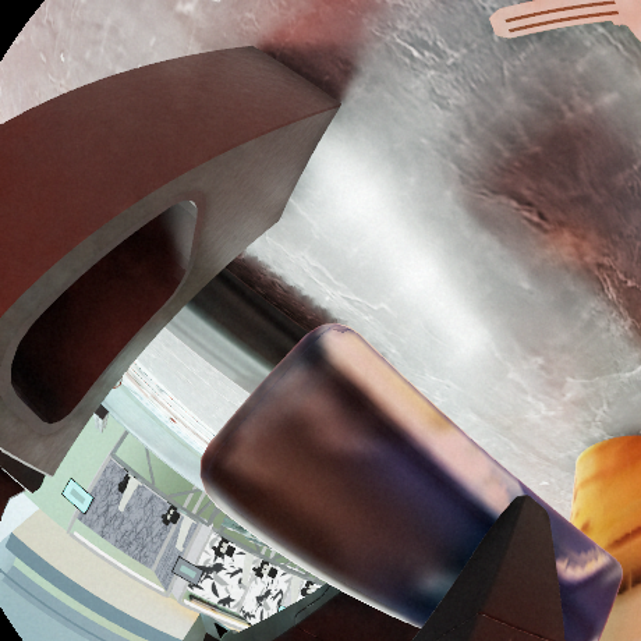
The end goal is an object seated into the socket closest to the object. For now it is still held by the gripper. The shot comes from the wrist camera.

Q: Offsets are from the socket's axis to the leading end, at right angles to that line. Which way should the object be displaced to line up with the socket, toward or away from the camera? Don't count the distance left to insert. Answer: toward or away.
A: toward
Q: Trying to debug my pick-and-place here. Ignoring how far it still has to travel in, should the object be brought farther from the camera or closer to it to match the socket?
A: Closer
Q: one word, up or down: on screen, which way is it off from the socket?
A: up
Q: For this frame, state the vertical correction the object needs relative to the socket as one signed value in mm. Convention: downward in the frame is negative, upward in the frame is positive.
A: -5.7 mm
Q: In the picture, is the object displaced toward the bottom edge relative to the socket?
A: No
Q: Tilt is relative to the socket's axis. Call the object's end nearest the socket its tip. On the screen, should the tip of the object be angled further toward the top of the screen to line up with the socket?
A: No
